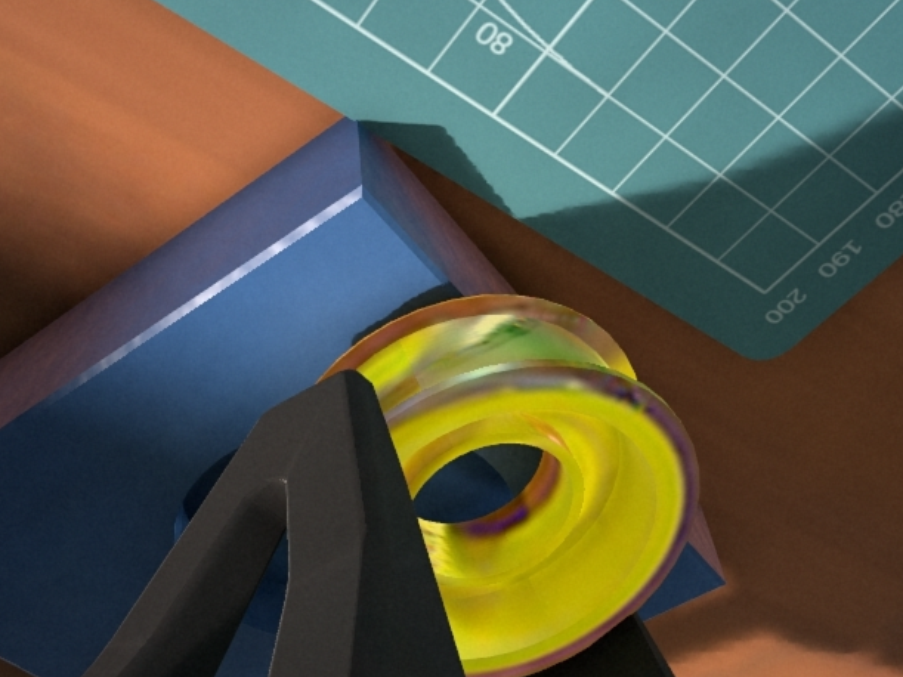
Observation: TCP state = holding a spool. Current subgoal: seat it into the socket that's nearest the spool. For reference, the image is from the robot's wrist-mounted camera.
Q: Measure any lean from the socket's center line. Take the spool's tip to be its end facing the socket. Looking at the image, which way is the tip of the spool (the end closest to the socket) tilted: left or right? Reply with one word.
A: left

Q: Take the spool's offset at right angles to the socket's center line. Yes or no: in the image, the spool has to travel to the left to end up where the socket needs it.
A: Yes

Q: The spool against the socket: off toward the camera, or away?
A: toward the camera

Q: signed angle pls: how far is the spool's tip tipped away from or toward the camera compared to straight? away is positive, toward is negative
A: +7°

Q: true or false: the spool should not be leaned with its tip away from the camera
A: true
